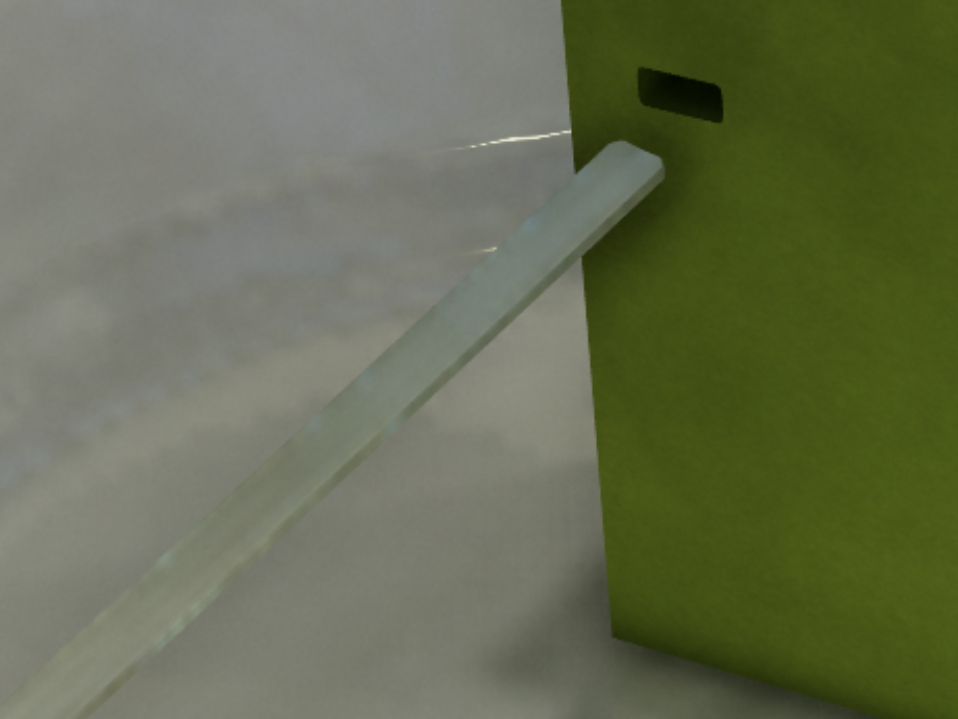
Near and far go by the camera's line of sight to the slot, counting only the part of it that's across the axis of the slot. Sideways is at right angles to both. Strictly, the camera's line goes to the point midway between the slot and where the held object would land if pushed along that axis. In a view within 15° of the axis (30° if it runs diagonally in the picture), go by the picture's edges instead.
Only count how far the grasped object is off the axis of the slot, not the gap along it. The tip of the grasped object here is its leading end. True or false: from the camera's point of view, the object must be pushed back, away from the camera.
False
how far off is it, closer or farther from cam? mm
farther, 2.4 mm
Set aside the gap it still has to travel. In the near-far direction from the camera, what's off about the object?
It's too far from the camera.
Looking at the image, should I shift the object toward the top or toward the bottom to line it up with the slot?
Shift it toward the top of the image.
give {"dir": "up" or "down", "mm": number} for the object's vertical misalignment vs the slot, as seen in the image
{"dir": "down", "mm": 1.8}
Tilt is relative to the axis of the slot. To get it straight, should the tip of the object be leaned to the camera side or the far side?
Lean it 16° to the far side.
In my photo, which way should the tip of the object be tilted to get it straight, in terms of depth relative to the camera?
Away from the camera
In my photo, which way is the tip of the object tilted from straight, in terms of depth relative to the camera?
Toward the camera
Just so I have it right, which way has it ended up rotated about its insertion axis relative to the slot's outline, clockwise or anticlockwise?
Clockwise
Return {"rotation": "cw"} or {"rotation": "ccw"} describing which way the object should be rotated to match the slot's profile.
{"rotation": "ccw"}
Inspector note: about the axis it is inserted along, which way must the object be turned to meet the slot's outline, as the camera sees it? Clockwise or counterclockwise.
counterclockwise
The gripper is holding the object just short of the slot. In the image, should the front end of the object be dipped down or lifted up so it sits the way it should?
down
